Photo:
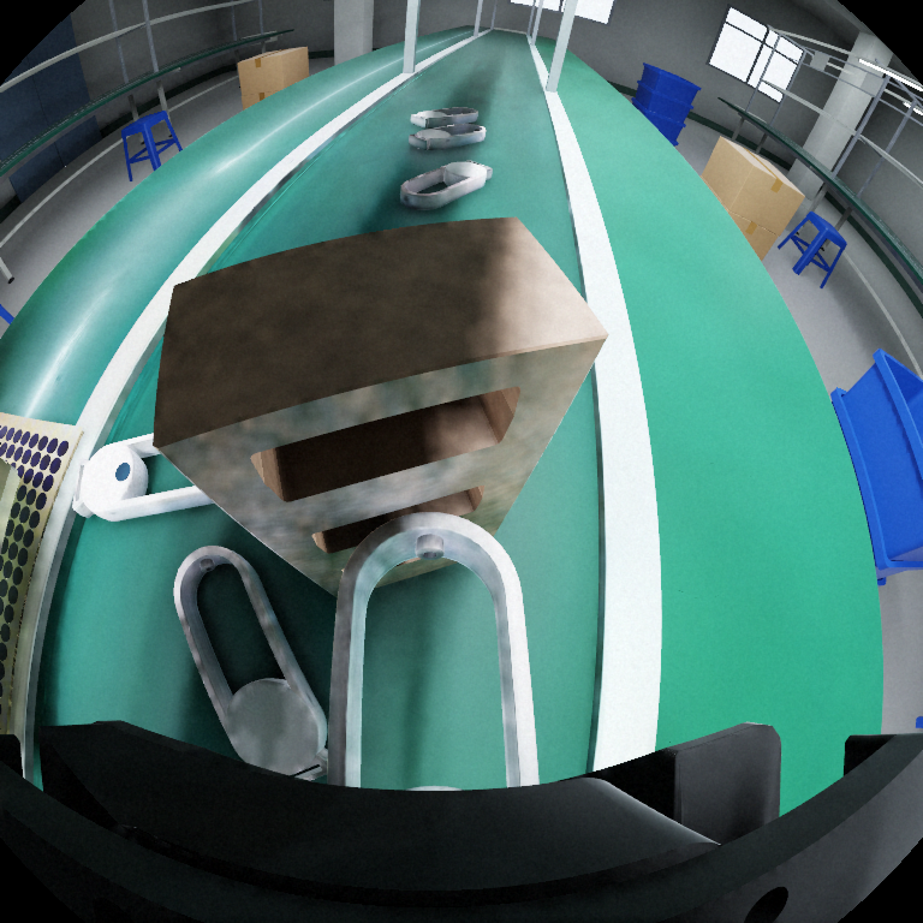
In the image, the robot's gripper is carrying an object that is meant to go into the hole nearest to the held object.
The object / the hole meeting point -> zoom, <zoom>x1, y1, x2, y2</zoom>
<zoom>160, 340, 680, 860</zoom>
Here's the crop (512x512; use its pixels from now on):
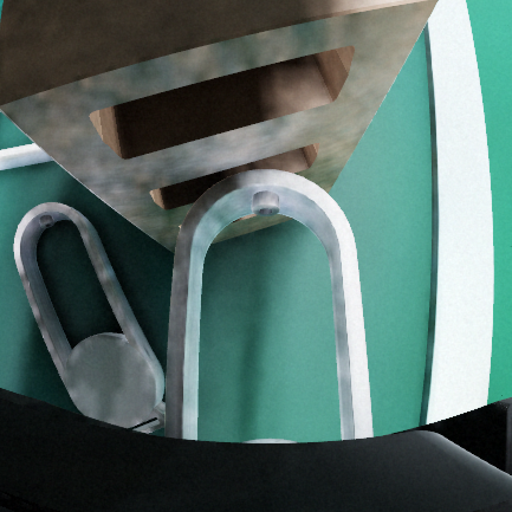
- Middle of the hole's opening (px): [237, 179]
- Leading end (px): [265, 180]
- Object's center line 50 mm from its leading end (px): [266, 331]
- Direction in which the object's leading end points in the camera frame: [-0.04, -0.79, 0.62]
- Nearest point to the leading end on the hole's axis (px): [240, 189]
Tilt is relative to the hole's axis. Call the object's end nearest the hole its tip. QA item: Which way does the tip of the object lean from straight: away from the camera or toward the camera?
The tip leans 14° away from the camera.
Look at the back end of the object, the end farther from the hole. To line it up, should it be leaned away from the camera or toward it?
Away
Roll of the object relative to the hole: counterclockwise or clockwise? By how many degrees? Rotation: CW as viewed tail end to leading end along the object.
0°
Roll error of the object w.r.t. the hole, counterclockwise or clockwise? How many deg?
0°
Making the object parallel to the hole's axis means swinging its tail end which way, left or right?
Right
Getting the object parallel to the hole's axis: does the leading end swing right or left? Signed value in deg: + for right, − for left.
-17
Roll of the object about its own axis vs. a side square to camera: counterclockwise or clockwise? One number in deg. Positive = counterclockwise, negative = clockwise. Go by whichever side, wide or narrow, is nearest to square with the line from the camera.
1
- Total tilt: 22°
